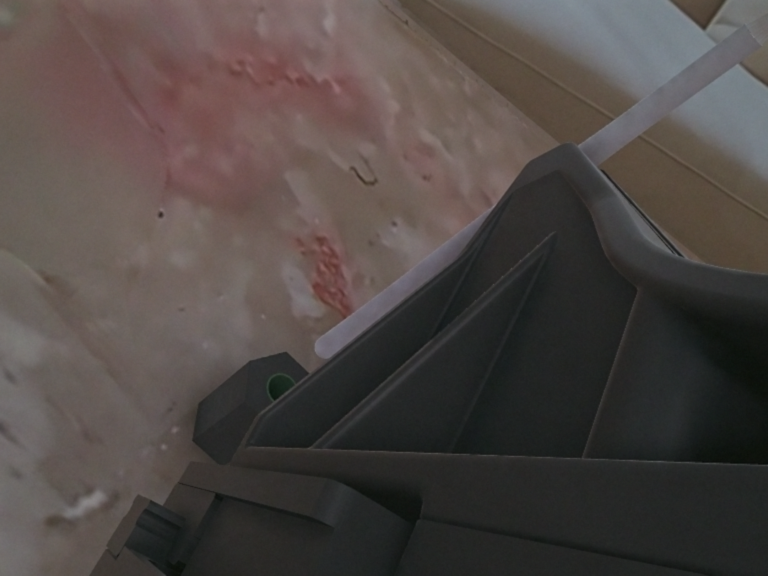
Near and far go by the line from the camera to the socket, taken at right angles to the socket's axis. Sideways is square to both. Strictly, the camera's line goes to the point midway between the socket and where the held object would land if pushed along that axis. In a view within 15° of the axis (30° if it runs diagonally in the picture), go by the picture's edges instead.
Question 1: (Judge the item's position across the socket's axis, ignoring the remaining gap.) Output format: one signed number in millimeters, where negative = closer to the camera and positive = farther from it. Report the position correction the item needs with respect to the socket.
11.0
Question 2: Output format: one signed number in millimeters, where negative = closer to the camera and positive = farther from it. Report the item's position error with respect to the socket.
-11.0
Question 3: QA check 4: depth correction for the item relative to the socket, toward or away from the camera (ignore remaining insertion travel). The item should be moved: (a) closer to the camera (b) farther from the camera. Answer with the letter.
b
